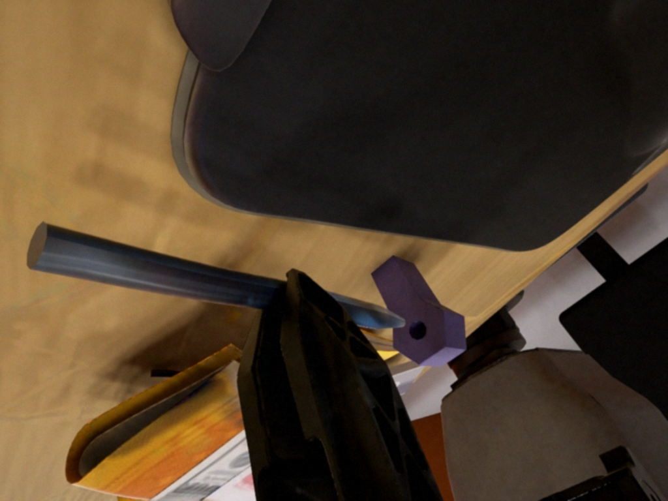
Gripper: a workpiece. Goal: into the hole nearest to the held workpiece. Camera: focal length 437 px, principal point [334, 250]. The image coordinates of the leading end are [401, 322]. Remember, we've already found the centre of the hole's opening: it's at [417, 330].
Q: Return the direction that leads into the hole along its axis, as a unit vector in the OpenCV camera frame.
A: [0.63, 0.22, 0.74]
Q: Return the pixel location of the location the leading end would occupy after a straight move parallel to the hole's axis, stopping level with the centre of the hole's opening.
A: [427, 327]
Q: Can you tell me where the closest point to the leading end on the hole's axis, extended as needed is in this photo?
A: [391, 325]
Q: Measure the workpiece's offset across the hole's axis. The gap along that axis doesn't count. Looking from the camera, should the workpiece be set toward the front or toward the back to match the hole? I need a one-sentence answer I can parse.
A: It should be set toward the back.
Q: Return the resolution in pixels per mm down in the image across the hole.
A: 2.1
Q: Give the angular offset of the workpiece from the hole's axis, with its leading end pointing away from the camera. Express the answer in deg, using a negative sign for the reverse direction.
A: -1
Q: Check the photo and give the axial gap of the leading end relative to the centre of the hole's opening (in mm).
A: 23.1
